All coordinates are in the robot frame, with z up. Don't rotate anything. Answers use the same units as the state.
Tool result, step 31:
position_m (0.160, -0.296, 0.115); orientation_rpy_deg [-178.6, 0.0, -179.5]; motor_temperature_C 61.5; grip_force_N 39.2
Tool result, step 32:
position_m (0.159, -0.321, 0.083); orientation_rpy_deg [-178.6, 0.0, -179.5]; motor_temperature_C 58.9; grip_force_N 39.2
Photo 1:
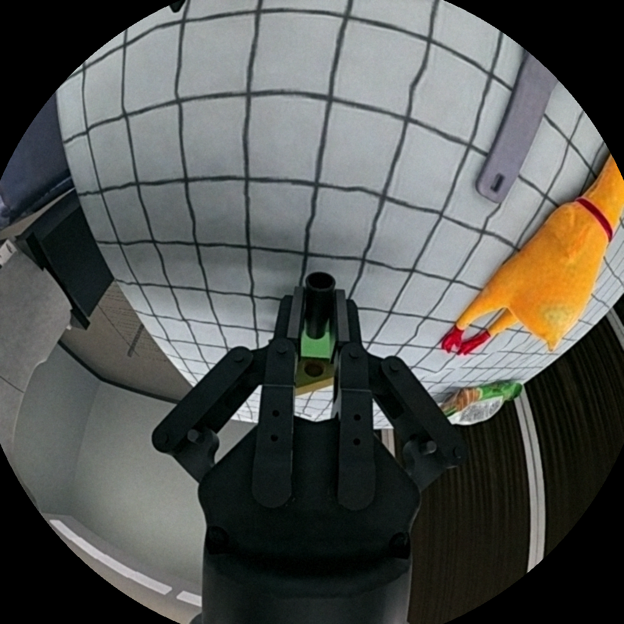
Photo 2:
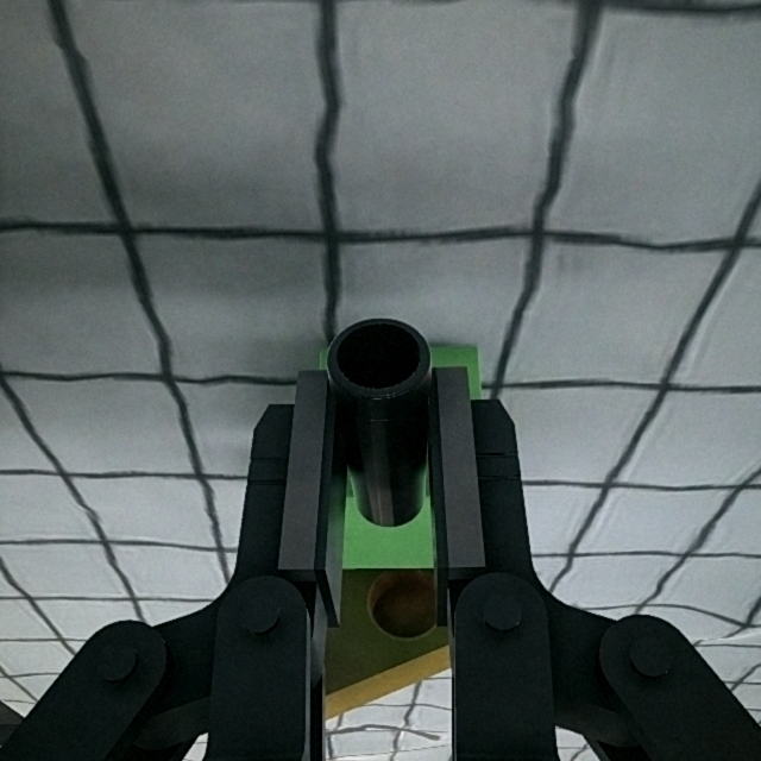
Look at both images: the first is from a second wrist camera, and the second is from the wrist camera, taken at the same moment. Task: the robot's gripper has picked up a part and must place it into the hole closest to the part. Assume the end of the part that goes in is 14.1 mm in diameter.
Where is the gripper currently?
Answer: (0.159, -0.321, 0.083)
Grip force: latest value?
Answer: 39.2 N
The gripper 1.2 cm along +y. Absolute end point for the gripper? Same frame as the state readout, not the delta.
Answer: (0.159, -0.309, 0.083)
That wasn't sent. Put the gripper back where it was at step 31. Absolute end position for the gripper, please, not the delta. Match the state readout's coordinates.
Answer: (0.160, -0.296, 0.115)
